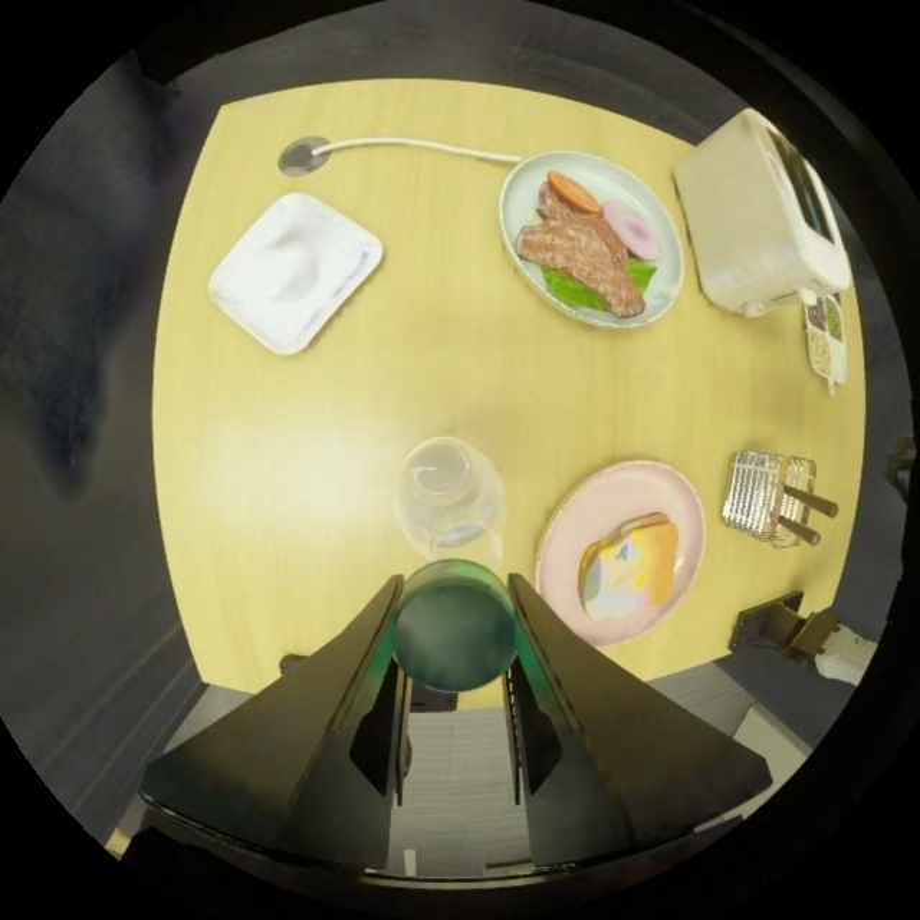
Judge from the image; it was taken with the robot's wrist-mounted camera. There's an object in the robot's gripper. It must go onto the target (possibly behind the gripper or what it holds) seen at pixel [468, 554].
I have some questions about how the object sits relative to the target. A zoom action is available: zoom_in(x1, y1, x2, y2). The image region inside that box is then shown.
zoom_in(310, 490, 530, 710)
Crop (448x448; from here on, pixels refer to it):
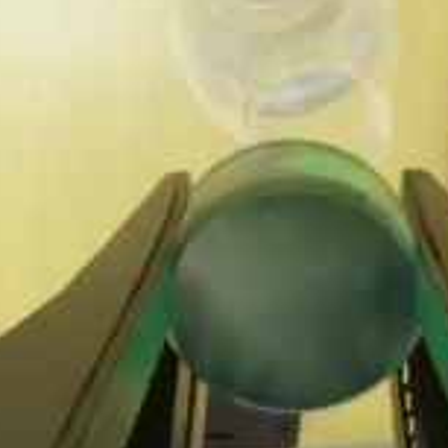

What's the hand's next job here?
Tilt the object's rear end 12 degrees away from the viewer, pivoting on its leading end. Move the object 8.5 mm to the right and 5.4 mm toward the viewer. Then slide it straight on.
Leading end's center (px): [292, 253]
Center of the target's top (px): [320, 131]
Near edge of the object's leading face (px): [263, 140]
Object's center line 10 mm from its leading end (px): [293, 280]
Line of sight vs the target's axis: 23 degrees
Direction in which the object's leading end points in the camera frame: [-0.03, 0.08, 1.00]
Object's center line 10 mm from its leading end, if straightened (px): [299, 294]
